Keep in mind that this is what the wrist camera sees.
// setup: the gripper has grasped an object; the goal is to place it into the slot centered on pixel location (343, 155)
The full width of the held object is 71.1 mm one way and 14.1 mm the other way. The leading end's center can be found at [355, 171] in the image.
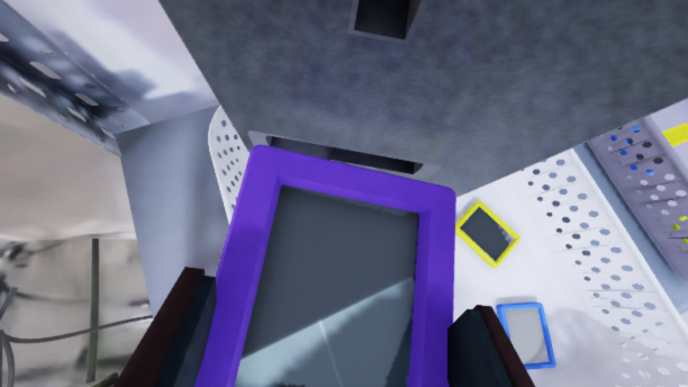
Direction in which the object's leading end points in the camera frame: [0.16, -0.94, 0.31]
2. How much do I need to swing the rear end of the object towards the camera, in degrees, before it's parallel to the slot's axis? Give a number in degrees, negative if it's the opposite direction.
-2.9
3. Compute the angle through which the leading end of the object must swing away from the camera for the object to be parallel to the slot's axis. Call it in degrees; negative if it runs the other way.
-2.9
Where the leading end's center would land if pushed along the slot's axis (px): [362, 127]
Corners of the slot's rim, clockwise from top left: [264, 134], [425, 164], [413, 174], [269, 148]
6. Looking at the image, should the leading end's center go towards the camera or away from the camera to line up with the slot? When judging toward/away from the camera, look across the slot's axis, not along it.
Away
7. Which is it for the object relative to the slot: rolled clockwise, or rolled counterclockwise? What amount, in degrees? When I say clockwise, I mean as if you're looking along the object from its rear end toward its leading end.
Clockwise, 6.7°
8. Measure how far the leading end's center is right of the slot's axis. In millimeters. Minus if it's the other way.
5.7
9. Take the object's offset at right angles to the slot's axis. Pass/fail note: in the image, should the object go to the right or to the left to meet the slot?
To the left
